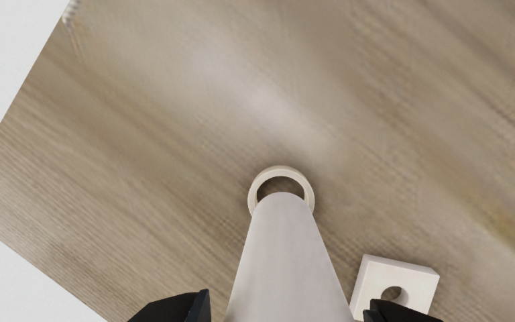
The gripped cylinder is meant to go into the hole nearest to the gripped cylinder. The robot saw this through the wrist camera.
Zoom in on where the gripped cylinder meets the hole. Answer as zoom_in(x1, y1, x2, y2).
zoom_in(180, 122, 380, 322)
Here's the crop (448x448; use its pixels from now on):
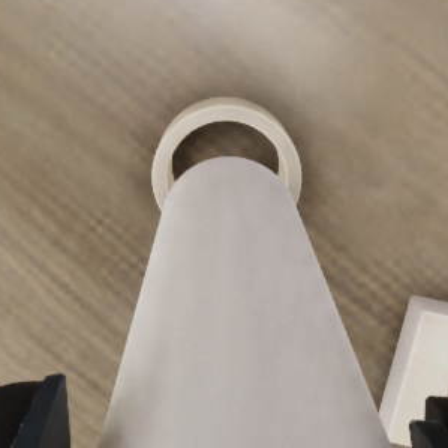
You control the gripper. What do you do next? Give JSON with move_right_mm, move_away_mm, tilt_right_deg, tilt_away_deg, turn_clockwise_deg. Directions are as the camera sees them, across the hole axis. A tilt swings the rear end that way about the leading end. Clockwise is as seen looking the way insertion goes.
{"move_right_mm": 0.1, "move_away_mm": 0.0, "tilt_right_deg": 0, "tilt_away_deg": 0, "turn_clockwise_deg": 0}
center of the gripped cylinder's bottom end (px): (229, 221)
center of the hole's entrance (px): (226, 179)
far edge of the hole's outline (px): (231, 237)
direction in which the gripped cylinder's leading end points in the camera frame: [0.08, -0.14, 0.99]
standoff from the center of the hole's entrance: 29.4 mm
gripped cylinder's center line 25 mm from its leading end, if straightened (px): (234, 278)
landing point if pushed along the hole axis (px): (225, 179)
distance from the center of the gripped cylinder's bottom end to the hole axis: 0.1 mm
